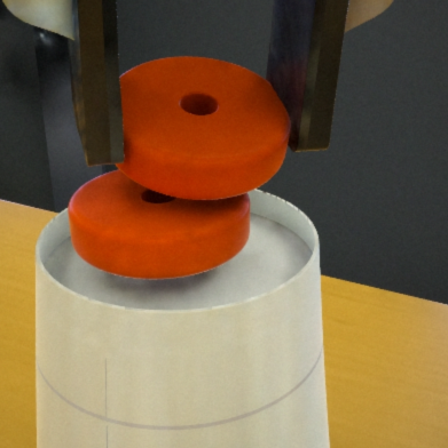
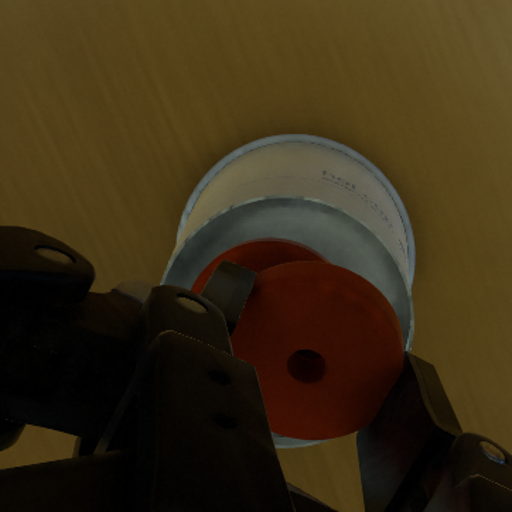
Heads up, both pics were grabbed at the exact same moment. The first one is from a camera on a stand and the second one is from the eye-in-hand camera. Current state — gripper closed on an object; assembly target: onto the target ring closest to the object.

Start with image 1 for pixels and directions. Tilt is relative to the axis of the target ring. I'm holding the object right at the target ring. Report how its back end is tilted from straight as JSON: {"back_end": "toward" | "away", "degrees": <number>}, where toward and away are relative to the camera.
{"back_end": "toward", "degrees": 17}
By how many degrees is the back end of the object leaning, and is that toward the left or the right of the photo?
5°, toward the right.
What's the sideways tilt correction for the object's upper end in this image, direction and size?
Left, 5°
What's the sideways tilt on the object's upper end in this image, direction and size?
Right, 5°
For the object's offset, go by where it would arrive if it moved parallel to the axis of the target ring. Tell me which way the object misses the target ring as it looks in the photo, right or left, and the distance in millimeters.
Right, 7.7 millimeters
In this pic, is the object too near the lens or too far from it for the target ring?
Too far
